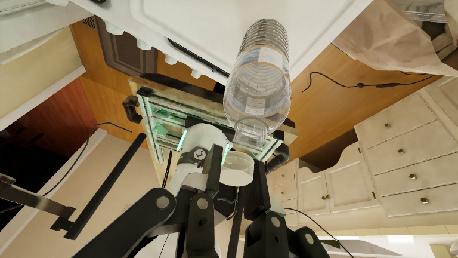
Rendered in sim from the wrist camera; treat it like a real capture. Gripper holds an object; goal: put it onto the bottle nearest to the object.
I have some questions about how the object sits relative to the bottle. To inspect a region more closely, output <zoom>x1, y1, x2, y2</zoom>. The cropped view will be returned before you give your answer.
<zoom>190, 100, 290, 200</zoom>
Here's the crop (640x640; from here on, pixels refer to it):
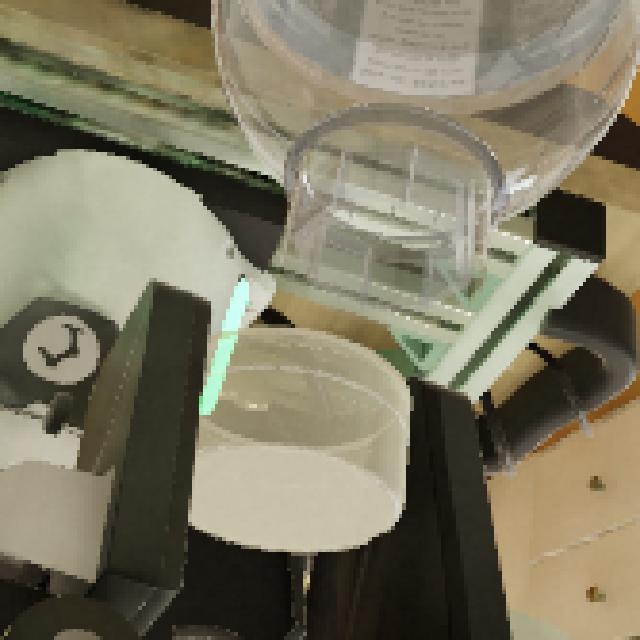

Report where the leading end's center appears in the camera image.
(288, 394)

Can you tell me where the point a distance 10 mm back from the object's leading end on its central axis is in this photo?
(280, 475)

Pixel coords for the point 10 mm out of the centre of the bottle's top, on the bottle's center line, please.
(371, 328)

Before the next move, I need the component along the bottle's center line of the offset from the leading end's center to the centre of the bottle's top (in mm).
17.5 mm

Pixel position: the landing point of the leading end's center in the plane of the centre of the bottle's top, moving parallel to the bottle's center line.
(314, 273)

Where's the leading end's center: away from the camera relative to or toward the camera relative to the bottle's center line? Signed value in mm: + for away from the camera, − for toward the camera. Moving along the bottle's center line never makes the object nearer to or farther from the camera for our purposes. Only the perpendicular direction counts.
5.4

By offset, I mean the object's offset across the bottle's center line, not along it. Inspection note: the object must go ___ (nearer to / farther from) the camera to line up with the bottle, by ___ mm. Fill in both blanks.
Nearer to, 5.4 mm

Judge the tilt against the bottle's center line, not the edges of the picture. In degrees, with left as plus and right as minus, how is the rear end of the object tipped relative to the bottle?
-5.1°

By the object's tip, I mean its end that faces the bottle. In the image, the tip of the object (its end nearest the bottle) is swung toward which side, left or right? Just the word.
left
